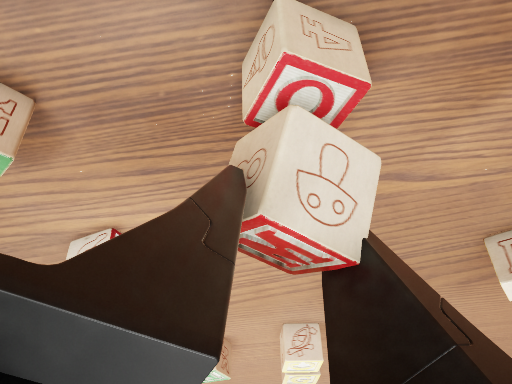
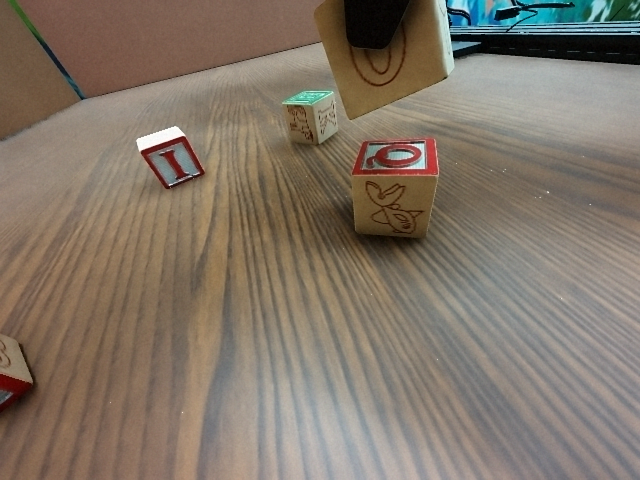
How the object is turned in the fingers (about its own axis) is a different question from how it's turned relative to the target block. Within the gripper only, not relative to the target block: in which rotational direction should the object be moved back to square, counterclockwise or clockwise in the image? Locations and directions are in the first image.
Counterclockwise

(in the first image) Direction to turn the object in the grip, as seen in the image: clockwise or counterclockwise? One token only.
counterclockwise

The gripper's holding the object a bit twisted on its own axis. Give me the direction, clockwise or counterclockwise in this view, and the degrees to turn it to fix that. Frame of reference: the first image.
Counterclockwise, 10°

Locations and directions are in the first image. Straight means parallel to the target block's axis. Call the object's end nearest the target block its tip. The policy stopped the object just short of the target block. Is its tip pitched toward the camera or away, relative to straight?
Its tip is pitched toward the camera.

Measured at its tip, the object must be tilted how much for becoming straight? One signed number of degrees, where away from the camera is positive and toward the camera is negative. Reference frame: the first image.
+10°

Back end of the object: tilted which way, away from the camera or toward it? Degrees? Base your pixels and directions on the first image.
Away from the camera, 10°

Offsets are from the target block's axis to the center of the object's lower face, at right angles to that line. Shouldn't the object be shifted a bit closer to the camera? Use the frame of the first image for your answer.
No

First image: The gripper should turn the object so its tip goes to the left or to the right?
So the tip goes to the left.

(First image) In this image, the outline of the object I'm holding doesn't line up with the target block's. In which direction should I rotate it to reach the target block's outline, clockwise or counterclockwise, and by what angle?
Counterclockwise, 9°.

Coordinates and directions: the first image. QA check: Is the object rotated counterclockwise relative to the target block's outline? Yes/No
No

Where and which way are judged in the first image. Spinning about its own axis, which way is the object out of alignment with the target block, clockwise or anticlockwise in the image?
It's out clockwise.

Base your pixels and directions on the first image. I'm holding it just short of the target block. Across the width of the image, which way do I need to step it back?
To the right.

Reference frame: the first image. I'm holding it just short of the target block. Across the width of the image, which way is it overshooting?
To the left.

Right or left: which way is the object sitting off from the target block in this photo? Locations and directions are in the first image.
left
